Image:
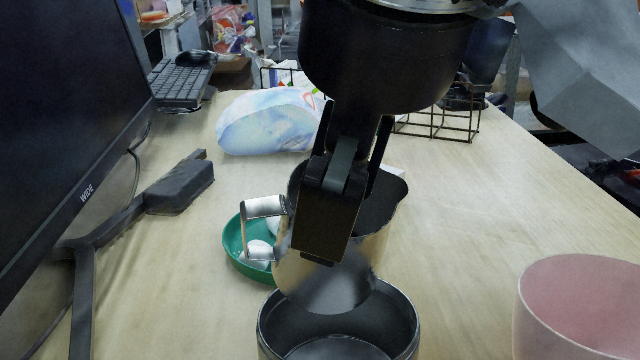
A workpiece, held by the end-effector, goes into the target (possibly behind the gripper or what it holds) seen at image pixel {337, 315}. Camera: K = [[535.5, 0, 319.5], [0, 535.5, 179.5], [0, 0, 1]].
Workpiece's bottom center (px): (324,265)
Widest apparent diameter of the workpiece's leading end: 108 px
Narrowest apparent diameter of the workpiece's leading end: 92 px
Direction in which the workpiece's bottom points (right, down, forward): [-0.12, 0.65, 0.75]
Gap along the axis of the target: 22 mm
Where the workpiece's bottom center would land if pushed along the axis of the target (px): (325,290)

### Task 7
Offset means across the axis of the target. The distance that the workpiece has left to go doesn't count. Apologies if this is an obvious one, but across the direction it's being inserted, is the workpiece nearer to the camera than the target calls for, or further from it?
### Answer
further

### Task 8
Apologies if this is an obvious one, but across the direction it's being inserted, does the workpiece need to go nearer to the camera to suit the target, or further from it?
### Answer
nearer

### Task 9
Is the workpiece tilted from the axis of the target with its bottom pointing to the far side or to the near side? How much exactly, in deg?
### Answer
25° to the far side

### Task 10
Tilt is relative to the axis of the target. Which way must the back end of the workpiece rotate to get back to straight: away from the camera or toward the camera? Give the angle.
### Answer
Away from the camera, 25°

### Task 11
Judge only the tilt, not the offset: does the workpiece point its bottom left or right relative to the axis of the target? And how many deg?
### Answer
8° left

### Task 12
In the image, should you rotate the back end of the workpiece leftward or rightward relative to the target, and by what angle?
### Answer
Leftward, 8°

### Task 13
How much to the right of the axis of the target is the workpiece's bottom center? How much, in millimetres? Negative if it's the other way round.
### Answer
-9

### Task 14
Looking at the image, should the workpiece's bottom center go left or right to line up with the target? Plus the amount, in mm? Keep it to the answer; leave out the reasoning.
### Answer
9 mm right
